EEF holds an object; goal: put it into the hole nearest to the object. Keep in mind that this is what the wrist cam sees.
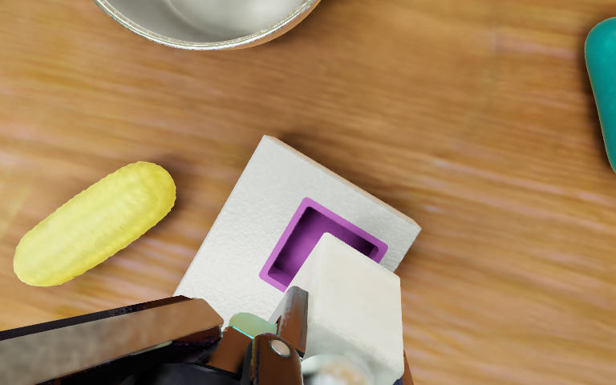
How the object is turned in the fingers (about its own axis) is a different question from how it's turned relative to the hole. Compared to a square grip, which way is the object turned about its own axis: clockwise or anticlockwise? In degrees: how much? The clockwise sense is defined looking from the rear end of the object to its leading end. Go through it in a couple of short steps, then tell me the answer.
Across its leading end, its midline runs from (302, 264) to (376, 310)
Square in the fingers, that would run from (301, 265) to (376, 310)
So it's rolled about 1° clockwise
=> clockwise, 1 degree
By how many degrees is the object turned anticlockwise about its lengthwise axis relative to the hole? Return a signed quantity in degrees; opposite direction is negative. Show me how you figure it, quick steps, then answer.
Across its leading end, its midline runs from (302, 264) to (376, 310)
Matched to the hole, that would run from (301, 265) to (377, 309)
So it's rolled about 2° clockwise
=> -2
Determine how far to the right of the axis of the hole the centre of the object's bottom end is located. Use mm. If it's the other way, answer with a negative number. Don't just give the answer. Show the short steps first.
Leading end at (339, 287), hole at (322, 261)
Gap along the axis ≈ 16.1 mm
Pushed straight in, it lands at (340, 276)
Its miss has a component of 20.0 px to the right
Scale that way ≈ 2.31 px/mm
Offset = 20.0 / 2.31 = 8.7 mm
=> 8.7
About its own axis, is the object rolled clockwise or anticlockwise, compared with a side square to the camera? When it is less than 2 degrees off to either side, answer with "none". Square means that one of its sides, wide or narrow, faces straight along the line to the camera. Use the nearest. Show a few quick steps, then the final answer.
Across its leading end, its midline runs from (302, 264) to (376, 310)
Square to the camera, that would run from (296, 283) to (383, 292)
So it's rolled about 28° clockwise
=> clockwise
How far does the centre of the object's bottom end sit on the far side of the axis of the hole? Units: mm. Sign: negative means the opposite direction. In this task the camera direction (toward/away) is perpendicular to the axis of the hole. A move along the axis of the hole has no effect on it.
5.1
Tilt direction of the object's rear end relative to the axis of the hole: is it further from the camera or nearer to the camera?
further
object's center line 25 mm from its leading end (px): (336, 320)
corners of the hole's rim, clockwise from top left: (307, 204), (380, 248), (336, 317), (266, 274)
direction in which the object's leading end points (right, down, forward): [0.11, -0.24, 0.96]
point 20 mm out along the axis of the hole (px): (319, 274)
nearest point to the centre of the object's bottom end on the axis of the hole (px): (319, 271)
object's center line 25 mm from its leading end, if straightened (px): (337, 310)
